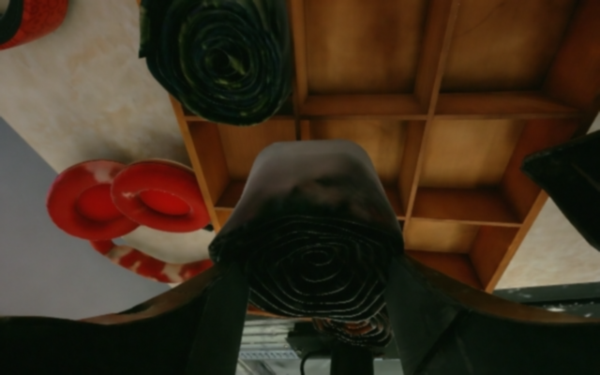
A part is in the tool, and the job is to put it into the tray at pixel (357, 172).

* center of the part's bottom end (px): (312, 193)
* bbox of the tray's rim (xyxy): [299, 118, 427, 217]
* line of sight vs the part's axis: 36°
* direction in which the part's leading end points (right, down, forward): [0.03, -0.56, 0.83]
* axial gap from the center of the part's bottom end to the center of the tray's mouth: 23 mm
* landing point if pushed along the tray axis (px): (315, 175)
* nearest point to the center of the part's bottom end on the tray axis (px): (358, 190)
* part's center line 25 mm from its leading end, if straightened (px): (307, 217)

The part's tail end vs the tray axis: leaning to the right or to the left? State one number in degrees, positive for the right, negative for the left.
+7

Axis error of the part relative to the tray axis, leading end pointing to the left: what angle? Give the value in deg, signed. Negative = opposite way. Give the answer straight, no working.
+7

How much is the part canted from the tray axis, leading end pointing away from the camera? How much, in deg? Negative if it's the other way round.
+1

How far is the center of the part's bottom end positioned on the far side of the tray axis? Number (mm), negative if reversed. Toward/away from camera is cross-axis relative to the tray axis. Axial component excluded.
+5

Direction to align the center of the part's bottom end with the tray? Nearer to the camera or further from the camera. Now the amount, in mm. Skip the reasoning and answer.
5 mm nearer
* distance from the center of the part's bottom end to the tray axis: 31 mm
